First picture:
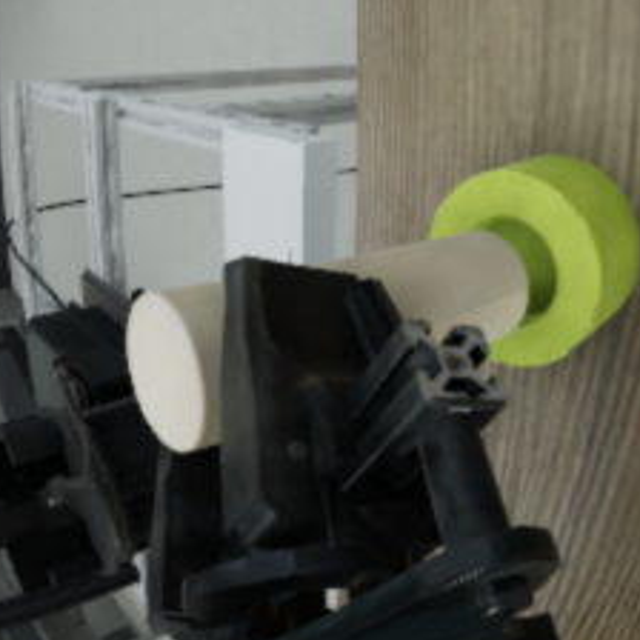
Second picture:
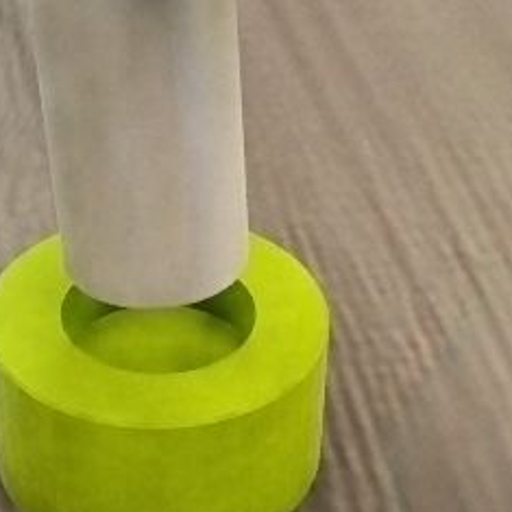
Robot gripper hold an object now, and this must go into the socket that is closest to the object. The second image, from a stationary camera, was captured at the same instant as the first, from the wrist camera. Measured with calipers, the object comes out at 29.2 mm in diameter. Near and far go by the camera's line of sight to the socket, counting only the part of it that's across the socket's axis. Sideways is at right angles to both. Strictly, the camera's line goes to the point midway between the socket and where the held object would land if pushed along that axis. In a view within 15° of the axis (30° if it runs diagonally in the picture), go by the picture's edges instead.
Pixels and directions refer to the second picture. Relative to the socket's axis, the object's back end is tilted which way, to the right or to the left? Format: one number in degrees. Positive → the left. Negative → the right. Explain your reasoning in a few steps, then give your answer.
Leading end at [157, 258]
30 mm back along its center line: [141, 91]
If it were straight, that would be at [155, 97]
The difference has a component of 13.3 px to the left
At about 6.86 px/mm, that's 13.3 / 6.86 = 1.9 mm
Its back end leans asin(1.9 / 30) = 4° that way, so its leading end points to the right
Answer: 4
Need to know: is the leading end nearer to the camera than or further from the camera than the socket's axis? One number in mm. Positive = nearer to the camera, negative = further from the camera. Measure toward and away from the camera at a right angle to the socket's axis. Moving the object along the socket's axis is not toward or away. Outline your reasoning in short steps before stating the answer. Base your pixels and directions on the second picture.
The second picture: leading end at [157, 258], socket at [159, 311]
The first picture: leading end at [482, 285], socket at [506, 272]
Let g be the gap along the axis, d the offset away from the second picture's camera, and s the offset to the right in the second picture
s ≈ -0.2 mm
In the second picture it looks 8.5 mm out along the axis: 0.78 g + 0.63 d = 8.5
In the first picture it looks 6.8 mm out along the axis: 0.58 g - 0.59 d - 0.56 s = 6.8
Solving: g = 11.2 mm, d = -0.3 mm
Answer: 0.3
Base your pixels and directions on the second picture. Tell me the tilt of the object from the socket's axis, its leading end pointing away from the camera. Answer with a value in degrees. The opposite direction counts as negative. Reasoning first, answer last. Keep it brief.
If it were straight, the object would be seen about 53° from end-on
It's seen about 56° from end-on
Its back end leans 56 - 53 = 3° further from the camera, so its leading end points nearer to the camera
Answer: -3
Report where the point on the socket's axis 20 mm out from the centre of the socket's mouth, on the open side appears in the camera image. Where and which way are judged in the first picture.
[463, 294]
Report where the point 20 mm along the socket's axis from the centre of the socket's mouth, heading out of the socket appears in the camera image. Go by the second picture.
[158, 212]
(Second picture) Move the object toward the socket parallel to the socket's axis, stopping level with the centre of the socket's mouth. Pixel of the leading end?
[158, 312]
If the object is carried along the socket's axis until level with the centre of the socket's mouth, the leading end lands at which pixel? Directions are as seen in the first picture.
[505, 273]
